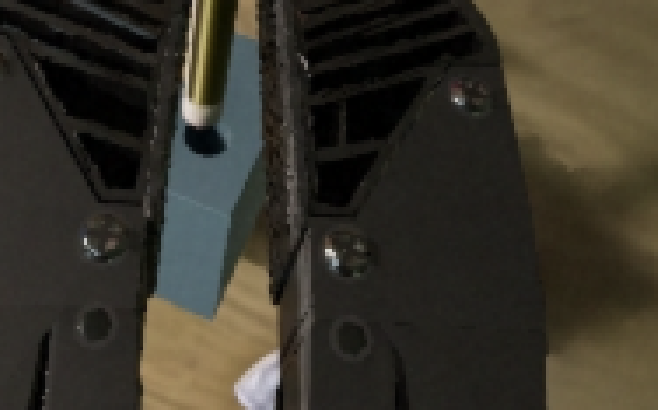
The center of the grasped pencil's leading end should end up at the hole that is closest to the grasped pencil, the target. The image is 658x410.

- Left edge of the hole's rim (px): (183, 133)
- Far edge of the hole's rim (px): (210, 116)
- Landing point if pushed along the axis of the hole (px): (199, 141)
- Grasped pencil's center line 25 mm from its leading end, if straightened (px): (211, 32)
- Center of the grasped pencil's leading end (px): (202, 114)
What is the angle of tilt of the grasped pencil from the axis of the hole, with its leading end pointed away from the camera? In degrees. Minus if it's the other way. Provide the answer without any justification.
-4
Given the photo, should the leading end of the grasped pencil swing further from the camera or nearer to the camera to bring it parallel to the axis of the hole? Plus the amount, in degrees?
Further, 4 degrees
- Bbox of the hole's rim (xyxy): [183, 116, 231, 156]
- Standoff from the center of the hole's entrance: 9 mm
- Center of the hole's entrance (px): (207, 136)
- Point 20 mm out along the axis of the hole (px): (215, 76)
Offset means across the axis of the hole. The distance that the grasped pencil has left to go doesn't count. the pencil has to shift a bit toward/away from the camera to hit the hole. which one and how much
away, 2 mm
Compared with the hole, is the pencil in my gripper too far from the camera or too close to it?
It's too close to the camera.
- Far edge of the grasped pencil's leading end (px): (204, 99)
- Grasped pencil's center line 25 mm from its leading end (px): (213, 26)
